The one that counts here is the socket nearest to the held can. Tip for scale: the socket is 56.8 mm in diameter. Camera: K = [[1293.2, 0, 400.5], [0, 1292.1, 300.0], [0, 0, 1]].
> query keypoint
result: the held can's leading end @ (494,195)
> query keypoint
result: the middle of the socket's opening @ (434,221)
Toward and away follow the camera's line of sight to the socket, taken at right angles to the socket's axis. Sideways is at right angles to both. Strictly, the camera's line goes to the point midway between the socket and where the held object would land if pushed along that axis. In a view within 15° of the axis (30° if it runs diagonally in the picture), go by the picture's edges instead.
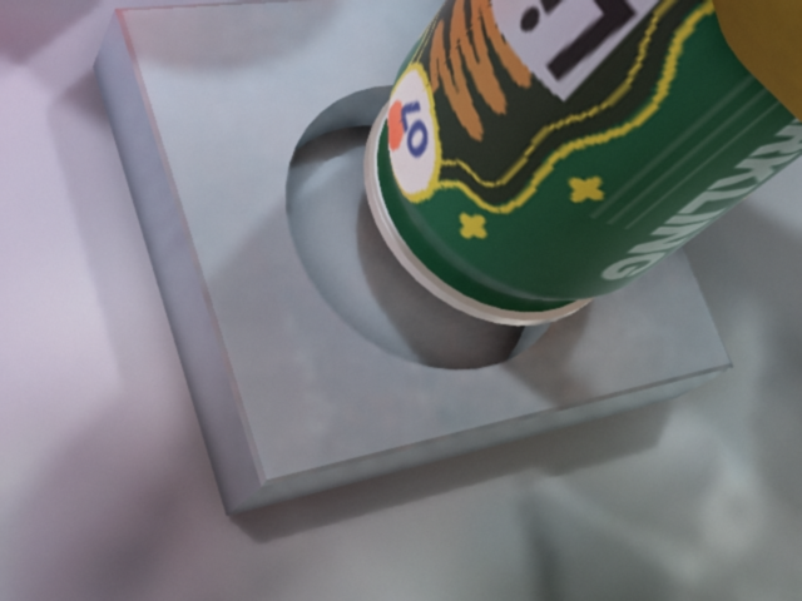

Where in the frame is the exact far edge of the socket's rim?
(518,139)

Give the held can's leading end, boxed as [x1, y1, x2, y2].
[363, 74, 617, 325]

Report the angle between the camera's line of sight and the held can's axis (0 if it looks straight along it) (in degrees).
39.8

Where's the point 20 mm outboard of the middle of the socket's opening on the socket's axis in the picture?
(484,170)

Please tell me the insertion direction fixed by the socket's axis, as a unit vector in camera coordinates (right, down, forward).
[-0.40, 0.38, 0.83]

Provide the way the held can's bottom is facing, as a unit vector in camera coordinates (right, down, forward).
[-0.39, 0.39, 0.83]

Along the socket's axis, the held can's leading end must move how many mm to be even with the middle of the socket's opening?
1.4 mm

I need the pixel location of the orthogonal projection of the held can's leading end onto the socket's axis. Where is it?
(437,218)

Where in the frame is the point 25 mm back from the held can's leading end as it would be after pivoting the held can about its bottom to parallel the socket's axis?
(562,130)

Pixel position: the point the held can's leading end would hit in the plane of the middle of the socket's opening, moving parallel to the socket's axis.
(491,199)

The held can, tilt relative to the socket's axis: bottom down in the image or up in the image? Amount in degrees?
1.2° down

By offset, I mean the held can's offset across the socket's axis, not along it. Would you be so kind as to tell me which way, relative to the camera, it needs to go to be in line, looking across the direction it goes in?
Toward the camera

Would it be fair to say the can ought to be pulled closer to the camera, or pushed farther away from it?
pulled

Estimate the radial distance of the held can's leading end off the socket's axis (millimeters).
13.9
